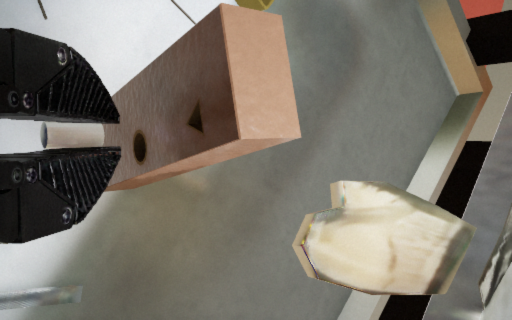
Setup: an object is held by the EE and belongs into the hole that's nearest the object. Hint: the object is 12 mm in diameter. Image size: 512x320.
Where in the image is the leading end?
(100, 135)
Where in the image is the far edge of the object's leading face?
(96, 135)
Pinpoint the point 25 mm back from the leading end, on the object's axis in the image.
(43, 135)
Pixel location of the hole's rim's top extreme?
(139, 132)
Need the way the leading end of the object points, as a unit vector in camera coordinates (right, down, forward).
[0.77, -0.04, 0.64]
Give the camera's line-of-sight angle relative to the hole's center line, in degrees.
67°
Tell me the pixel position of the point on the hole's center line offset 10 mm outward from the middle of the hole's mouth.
(119, 148)
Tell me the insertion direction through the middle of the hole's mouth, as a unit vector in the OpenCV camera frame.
[0.78, -0.06, 0.62]
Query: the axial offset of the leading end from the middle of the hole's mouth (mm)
18.3 mm
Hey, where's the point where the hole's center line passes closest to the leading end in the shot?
(102, 148)
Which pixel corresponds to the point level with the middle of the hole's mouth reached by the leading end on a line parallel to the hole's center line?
(137, 134)
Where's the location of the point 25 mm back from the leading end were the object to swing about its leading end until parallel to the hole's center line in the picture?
(43, 136)
